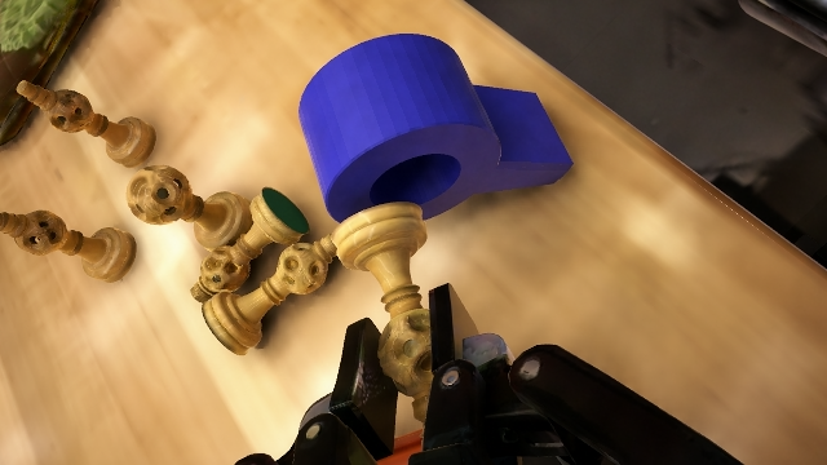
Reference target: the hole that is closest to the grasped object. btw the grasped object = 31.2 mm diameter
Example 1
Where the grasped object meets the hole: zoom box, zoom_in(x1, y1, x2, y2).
zoom_in(220, 70, 570, 420)
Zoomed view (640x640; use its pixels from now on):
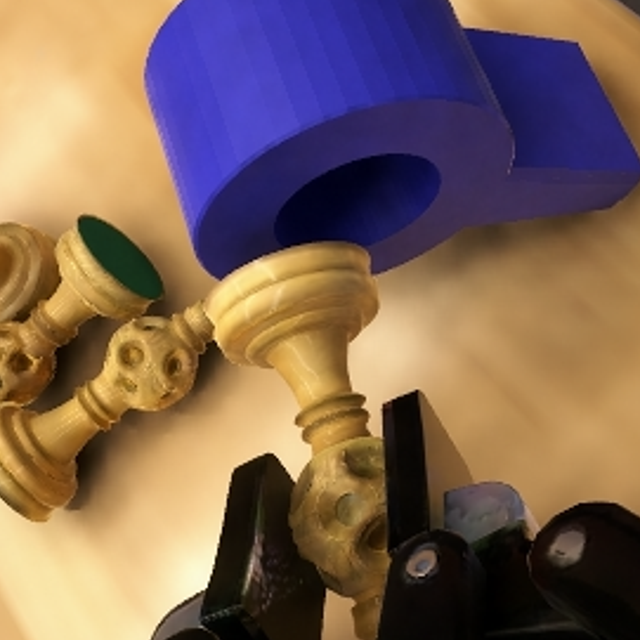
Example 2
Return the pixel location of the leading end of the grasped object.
(287, 285)
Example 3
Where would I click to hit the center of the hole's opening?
(358, 207)
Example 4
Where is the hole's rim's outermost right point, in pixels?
(440, 177)
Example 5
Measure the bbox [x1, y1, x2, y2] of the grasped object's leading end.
[203, 241, 369, 324]
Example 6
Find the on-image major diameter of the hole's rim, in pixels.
176
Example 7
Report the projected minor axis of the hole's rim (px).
85
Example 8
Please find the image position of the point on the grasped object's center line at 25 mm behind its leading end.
(331, 412)
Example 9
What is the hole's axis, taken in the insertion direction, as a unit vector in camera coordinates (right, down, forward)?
[-0.32, -0.86, 0.41]
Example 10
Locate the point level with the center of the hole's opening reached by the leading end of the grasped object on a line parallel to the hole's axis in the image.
(273, 244)
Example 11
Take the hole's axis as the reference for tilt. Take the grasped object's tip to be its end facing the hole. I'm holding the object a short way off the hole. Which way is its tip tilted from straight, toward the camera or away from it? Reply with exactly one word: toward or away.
toward
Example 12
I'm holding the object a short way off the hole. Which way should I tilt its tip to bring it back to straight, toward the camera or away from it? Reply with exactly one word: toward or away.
away
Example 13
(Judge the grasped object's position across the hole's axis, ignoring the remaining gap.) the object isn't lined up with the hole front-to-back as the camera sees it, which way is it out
back, away from the camera
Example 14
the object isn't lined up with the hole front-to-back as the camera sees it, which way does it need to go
forward, toward the camera
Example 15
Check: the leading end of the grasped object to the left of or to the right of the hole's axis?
Left
